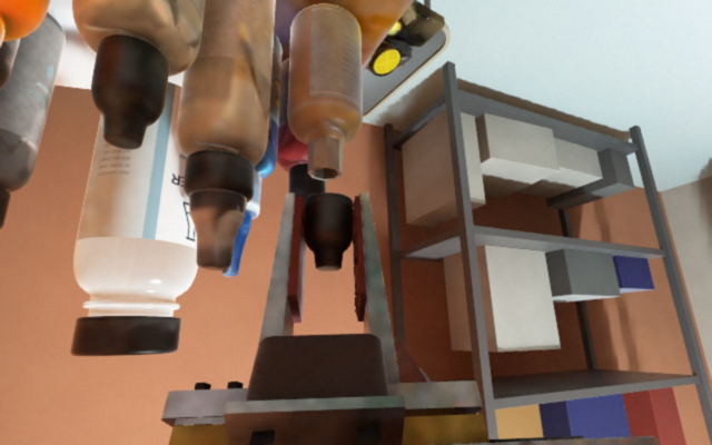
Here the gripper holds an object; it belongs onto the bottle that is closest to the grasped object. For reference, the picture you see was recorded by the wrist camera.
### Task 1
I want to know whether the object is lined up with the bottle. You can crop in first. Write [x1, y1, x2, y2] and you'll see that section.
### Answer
[230, 70, 440, 280]
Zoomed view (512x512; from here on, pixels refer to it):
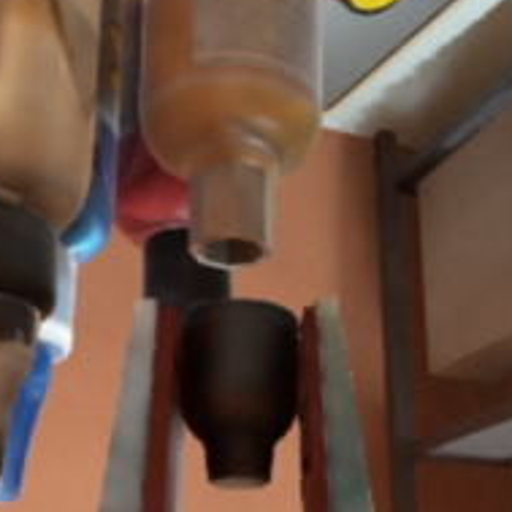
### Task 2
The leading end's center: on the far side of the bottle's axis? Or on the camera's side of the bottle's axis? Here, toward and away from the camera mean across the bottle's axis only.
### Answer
camera's side
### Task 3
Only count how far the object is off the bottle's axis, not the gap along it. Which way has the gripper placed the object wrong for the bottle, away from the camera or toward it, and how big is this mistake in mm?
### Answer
Toward the camera, 8.7 mm.
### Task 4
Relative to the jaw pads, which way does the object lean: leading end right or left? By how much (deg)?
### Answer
1° right
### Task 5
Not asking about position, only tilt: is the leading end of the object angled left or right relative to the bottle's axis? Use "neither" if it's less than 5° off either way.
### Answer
neither
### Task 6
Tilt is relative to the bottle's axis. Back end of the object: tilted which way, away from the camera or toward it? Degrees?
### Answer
Toward the camera, 3°
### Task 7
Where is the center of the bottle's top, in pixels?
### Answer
x=231, y=252
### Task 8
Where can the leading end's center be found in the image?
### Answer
x=239, y=321
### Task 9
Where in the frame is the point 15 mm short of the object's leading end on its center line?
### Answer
x=239, y=408
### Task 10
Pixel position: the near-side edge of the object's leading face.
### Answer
x=239, y=297
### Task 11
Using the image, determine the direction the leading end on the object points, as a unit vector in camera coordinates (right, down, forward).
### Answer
[-0.02, -0.94, 0.33]
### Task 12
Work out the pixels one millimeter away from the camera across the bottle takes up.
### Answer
2.3
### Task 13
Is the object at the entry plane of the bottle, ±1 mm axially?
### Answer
no
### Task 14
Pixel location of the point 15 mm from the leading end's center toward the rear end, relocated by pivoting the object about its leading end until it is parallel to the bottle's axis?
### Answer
x=239, y=410
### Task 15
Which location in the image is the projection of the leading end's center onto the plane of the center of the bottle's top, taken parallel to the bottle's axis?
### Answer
x=239, y=231
